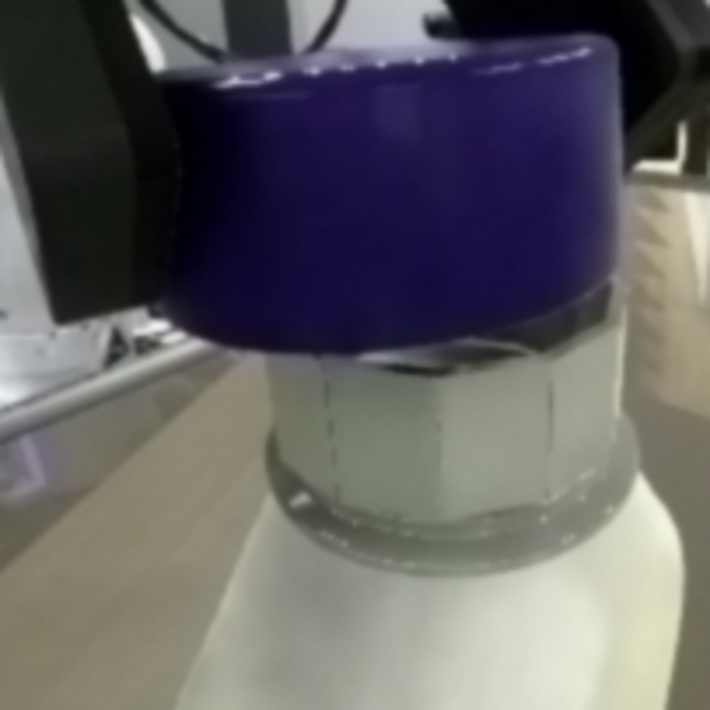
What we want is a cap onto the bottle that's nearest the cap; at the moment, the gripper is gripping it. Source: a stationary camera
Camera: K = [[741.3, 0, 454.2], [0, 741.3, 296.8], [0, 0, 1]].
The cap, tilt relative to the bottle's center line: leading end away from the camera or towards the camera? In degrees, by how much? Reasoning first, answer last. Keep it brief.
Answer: If it were straight, the cap would be seen about 70° from end-on
It's seen about 73° from end-on
Its rear end leans 73 - 70 = 3° away from the camera, so its leading end points towards the camera
Final answer: towards, 3°
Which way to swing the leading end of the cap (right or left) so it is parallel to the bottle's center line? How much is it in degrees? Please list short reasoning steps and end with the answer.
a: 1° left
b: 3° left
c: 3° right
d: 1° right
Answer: Leading end at (385, 261)
10 mm back along its center line: (372, 149)
If it were straight, that would be at (378, 150)
The difference has a component of 5.5 px left
At about 11.83 px/mm, that's 5.5 / 11.83 = 0.5 mm
Its rear end leans asin(0.5 / 10) = 3° that way, so its leading end points right
Final answer: b
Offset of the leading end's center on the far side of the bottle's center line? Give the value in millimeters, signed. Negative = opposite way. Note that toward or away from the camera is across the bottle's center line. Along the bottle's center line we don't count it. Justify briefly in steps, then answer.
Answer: Leading end at (385, 261), bottle at (444, 285)
Gap along the axis ≈ 4.9 mm
Pushed straight on, it lands at (388, 310)
Its miss has a component of 21.8 px towards the camera
Scale that way ≈ 4.06 px/mm
Offset = 21.8 / 4.06 = 5.4 mm
Final answer: -5.4
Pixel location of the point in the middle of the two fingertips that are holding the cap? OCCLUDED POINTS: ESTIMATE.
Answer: (432, 200)
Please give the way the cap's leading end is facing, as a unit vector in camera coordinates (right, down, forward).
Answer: [0.08, 0.93, 0.35]
